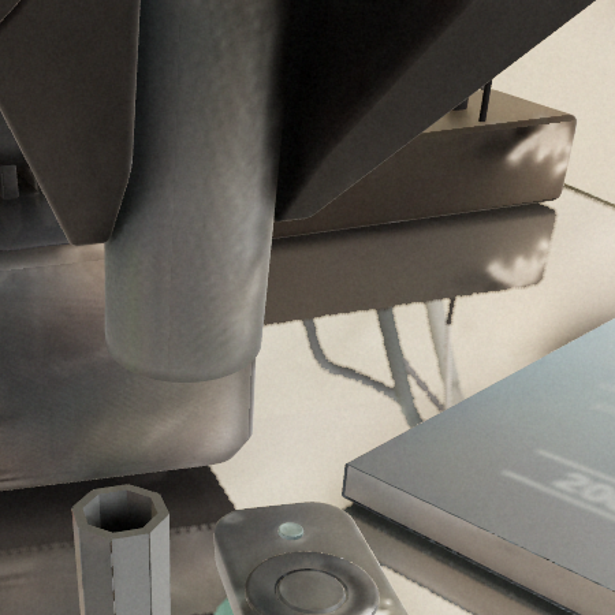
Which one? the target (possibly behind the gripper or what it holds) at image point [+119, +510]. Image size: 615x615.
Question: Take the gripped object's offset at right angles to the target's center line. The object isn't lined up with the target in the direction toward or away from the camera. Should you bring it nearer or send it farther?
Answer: Farther

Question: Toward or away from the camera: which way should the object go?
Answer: Away from the camera

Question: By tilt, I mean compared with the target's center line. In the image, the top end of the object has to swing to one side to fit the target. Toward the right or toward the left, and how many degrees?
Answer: Toward the left, 2°

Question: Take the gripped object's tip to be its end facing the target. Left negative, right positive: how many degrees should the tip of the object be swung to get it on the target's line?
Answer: 2°

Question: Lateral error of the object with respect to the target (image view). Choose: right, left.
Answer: Right

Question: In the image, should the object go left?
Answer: Yes

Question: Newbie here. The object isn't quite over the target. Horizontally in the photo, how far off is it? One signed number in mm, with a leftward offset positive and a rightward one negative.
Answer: -8 mm

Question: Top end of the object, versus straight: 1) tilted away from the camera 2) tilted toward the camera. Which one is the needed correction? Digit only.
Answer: 1
